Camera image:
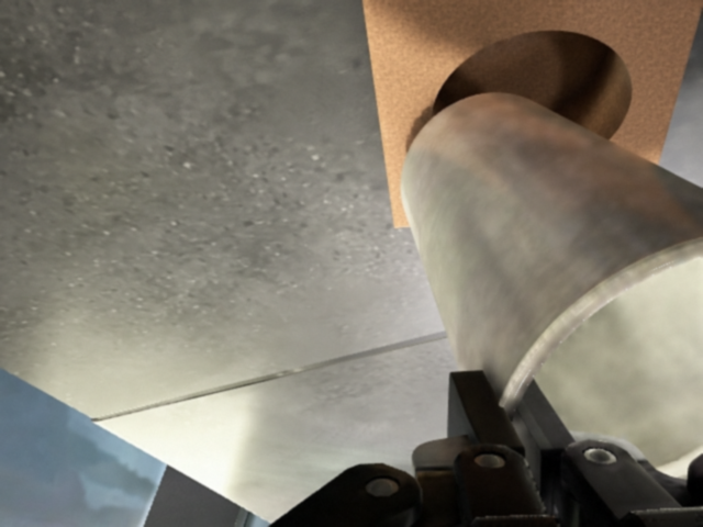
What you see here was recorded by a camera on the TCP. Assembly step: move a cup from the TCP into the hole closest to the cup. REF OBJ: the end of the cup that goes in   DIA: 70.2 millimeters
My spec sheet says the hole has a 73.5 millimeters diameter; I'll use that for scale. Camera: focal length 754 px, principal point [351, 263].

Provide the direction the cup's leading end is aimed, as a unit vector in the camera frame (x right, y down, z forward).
[-0.16, -0.46, 0.87]
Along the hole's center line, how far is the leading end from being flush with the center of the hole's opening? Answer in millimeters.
15.8 mm
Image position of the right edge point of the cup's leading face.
[564, 149]
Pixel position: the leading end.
[483, 176]
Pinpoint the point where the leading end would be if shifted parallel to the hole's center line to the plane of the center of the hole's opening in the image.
[478, 146]
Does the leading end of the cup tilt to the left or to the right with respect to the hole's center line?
left
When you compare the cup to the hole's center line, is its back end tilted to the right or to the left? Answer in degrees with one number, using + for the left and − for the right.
-15
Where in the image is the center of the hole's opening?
[529, 112]
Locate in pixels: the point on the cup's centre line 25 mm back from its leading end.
[505, 201]
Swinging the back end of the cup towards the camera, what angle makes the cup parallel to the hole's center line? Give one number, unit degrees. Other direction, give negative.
-23
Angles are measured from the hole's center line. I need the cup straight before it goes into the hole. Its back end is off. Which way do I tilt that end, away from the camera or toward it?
Away from the camera.
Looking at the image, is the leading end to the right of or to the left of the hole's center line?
left
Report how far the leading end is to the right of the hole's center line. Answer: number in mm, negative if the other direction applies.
-21.2
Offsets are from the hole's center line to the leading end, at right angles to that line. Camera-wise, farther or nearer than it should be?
Farther
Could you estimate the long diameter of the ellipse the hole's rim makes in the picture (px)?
205
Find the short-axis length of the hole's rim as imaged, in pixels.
142
